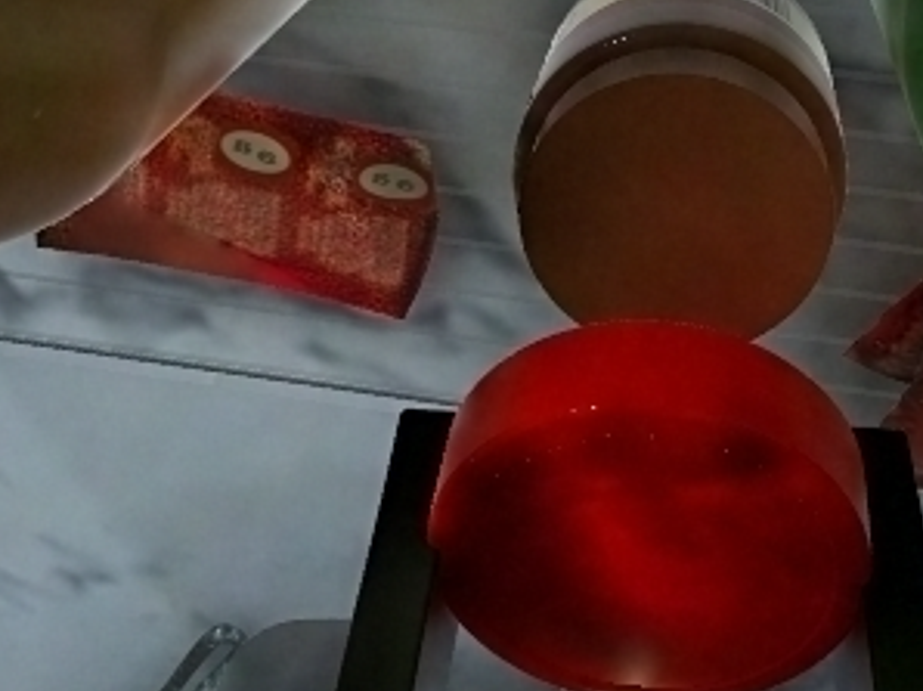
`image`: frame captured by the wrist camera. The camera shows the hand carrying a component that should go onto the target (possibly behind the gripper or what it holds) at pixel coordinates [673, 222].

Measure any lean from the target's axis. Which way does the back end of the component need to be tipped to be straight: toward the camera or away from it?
The back end needs to be tipped toward the camera.
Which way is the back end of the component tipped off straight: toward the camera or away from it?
The back end is tipped away from the camera.
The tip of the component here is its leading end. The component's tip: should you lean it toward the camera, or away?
away
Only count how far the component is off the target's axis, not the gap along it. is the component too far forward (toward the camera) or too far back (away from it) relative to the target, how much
too far back, 14.1 mm
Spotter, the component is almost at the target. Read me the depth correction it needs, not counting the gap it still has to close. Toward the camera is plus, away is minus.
+14.1 mm
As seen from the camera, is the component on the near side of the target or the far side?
far
